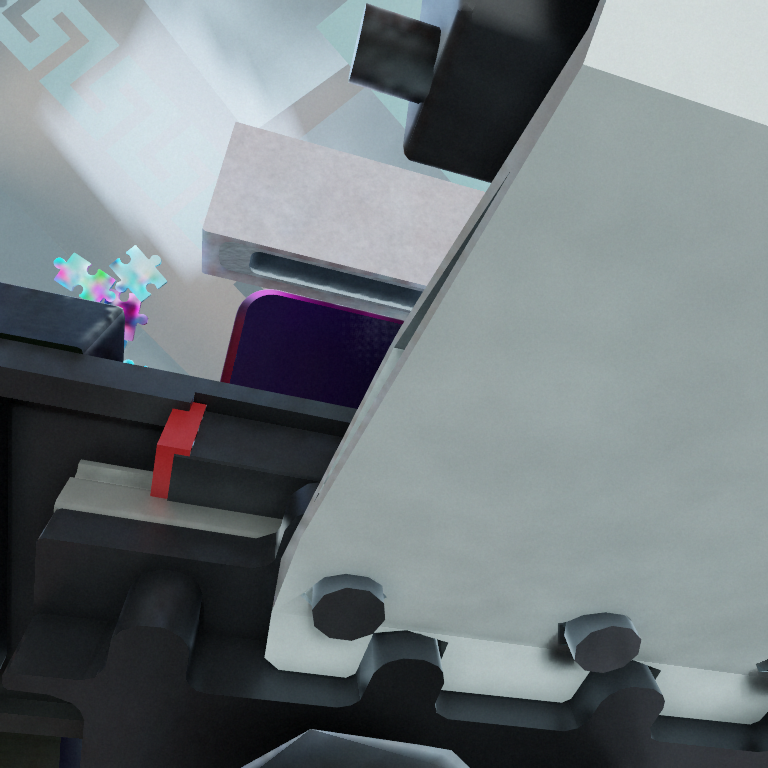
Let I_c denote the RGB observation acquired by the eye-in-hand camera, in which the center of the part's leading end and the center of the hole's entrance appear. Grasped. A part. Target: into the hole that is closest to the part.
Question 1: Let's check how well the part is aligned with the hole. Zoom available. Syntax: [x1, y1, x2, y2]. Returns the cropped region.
[160, 50, 630, 520]
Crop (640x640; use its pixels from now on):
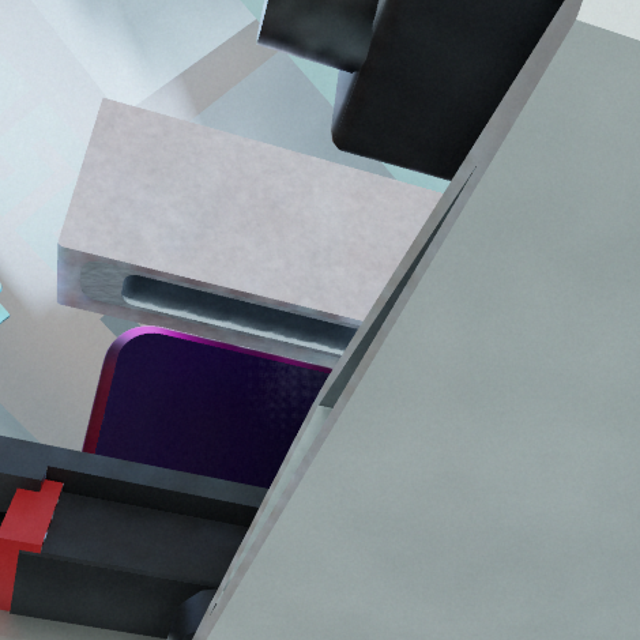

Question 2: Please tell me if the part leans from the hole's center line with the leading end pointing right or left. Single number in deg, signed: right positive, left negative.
1

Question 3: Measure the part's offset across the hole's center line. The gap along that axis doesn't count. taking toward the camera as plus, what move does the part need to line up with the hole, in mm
-12.6 mm

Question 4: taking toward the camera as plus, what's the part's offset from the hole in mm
+12.6 mm

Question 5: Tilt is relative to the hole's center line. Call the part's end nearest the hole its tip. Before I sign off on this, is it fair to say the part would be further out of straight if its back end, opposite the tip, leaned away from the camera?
Yes

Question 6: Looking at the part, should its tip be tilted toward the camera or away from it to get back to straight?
away
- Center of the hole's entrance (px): (282, 326)
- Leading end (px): (284, 361)
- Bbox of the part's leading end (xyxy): [138, 320, 423, 398]
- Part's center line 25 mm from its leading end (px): (269, 456)
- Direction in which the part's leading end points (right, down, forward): [0.13, -0.92, 0.37]
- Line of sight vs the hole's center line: 53°
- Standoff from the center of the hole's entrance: 19.7 mm
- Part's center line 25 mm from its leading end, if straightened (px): (272, 451)
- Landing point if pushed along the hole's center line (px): (292, 297)
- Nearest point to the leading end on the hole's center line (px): (274, 388)
